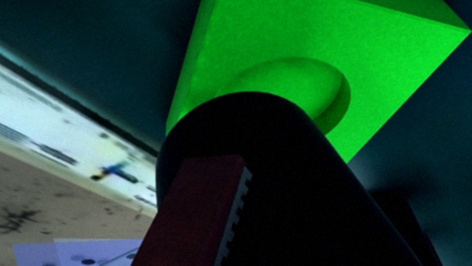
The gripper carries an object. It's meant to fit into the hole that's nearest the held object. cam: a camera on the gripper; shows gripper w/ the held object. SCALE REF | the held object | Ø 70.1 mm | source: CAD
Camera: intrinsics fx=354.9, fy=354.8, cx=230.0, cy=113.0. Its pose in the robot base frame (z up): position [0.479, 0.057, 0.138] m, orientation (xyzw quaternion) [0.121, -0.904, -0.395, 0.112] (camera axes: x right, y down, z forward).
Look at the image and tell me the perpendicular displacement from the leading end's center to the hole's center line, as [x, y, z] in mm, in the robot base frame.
[-26.0, -1.5, 0.0]
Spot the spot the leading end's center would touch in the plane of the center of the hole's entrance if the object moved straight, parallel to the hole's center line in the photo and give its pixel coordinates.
(230, 107)
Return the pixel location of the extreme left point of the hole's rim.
(211, 126)
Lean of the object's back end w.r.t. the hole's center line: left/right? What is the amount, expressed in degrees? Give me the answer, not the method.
Right, 10°
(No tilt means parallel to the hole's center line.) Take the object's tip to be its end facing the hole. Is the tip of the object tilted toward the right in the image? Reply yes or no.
no
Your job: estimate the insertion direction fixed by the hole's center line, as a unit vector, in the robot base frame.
[0.00, 0.00, -1.00]
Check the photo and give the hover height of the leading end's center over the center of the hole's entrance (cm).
2.98 cm
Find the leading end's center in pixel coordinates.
(237, 158)
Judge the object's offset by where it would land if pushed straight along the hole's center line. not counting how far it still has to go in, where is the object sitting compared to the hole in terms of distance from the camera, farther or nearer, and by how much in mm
nearer, 11.3 mm
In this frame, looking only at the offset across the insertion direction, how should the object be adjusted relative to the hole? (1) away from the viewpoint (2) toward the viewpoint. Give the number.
1
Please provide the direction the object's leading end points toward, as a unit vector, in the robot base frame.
[0.04, 0.28, -0.96]
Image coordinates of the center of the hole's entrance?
(279, 112)
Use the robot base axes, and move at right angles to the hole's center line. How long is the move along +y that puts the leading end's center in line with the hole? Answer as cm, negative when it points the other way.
-0.15
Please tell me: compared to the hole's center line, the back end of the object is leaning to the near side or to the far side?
Near side
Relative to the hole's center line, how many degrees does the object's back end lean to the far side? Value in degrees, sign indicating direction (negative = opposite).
-13
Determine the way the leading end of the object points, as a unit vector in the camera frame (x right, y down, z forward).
[-0.23, -0.53, 0.81]
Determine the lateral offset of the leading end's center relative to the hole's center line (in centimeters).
2.61 cm
